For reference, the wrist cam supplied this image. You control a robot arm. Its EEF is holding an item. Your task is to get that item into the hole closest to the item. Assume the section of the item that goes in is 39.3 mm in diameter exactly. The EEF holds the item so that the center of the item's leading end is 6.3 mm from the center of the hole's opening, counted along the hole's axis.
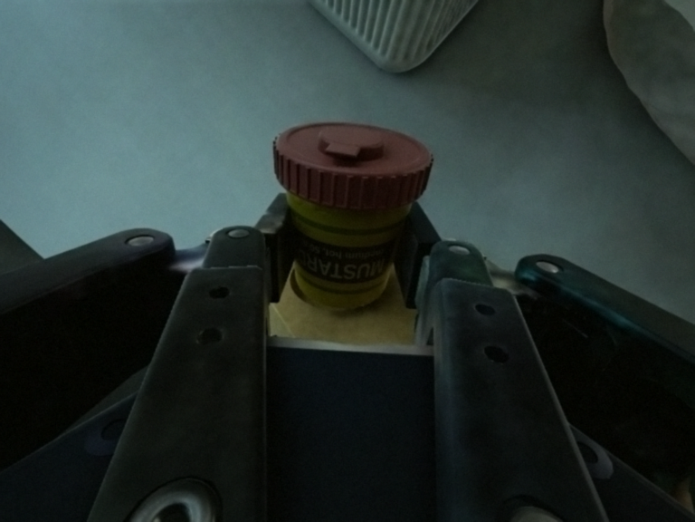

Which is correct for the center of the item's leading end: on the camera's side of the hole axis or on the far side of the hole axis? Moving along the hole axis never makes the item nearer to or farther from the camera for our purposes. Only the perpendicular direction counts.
camera's side

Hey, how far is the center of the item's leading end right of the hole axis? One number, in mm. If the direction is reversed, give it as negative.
2.1

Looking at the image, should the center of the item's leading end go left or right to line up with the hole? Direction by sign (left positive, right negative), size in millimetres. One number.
2.1

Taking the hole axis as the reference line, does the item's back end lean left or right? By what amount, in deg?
right, 1 degree

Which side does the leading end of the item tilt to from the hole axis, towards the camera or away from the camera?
away

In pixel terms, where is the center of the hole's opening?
[336, 278]

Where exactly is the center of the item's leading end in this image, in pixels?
[341, 276]

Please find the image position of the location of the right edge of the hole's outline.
[381, 280]

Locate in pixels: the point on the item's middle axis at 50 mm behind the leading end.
[353, 157]

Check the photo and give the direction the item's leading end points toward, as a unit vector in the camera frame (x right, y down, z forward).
[-0.09, 0.78, 0.62]

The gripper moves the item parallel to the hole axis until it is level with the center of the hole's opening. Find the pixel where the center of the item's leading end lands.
[340, 287]

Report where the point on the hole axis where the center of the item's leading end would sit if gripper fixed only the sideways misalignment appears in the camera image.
[337, 266]
